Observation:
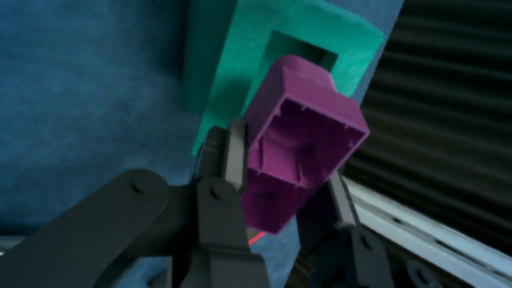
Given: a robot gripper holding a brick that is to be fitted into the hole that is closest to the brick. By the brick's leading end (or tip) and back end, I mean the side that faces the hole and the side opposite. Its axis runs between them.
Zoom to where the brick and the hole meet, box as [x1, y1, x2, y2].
[180, 0, 450, 270]
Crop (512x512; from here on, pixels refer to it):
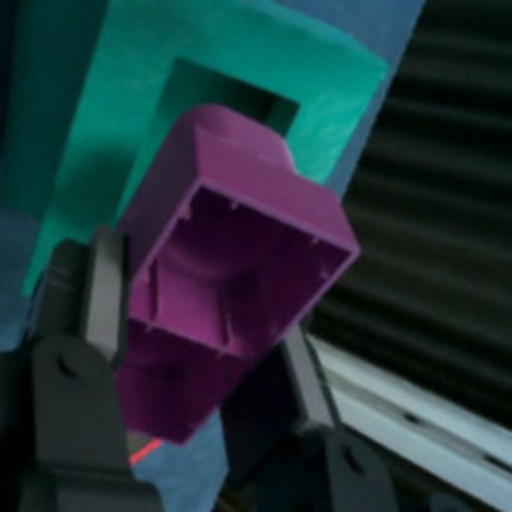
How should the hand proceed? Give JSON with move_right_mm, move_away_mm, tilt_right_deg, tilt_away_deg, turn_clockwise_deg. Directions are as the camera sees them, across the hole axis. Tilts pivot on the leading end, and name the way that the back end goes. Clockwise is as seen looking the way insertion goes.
{"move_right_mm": 2.5, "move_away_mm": 1.9, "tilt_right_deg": 1, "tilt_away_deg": -7, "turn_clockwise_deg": -6}
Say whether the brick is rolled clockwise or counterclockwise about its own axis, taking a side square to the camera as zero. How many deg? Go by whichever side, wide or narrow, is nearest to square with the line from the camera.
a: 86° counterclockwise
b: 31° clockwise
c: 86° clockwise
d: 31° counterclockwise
b
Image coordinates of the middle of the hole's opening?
(189, 195)
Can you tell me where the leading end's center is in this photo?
(182, 223)
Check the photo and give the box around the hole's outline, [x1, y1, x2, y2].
[93, 54, 302, 306]
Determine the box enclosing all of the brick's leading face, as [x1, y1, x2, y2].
[79, 89, 305, 323]
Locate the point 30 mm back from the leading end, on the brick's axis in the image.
(187, 309)
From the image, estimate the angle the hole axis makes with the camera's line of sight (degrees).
24°
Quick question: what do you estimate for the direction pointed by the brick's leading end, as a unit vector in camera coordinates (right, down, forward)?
[0.02, -0.63, 0.78]
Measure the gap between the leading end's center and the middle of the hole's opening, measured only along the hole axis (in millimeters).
19.7 mm
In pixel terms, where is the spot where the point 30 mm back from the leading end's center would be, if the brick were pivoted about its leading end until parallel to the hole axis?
(187, 294)
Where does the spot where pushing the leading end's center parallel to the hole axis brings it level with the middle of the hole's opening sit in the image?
(179, 189)
